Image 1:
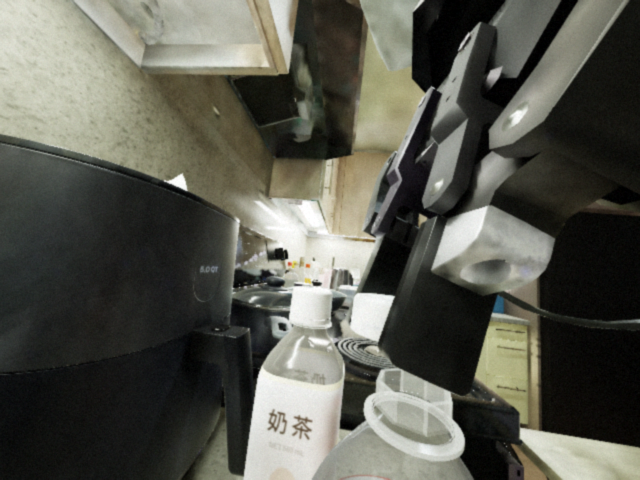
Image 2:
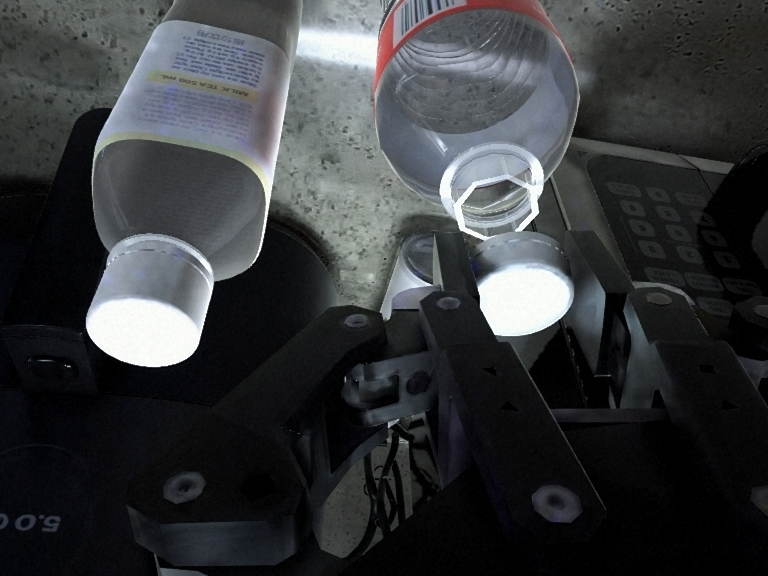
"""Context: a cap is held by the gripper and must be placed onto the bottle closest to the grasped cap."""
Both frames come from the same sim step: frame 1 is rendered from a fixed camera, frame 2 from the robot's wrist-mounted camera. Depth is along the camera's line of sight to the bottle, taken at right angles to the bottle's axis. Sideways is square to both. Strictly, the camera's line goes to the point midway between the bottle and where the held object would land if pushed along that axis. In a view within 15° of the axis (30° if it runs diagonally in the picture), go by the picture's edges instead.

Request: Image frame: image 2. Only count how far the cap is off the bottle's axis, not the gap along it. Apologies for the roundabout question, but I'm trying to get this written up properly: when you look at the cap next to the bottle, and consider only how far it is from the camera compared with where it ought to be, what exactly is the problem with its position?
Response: It's too far from the camera
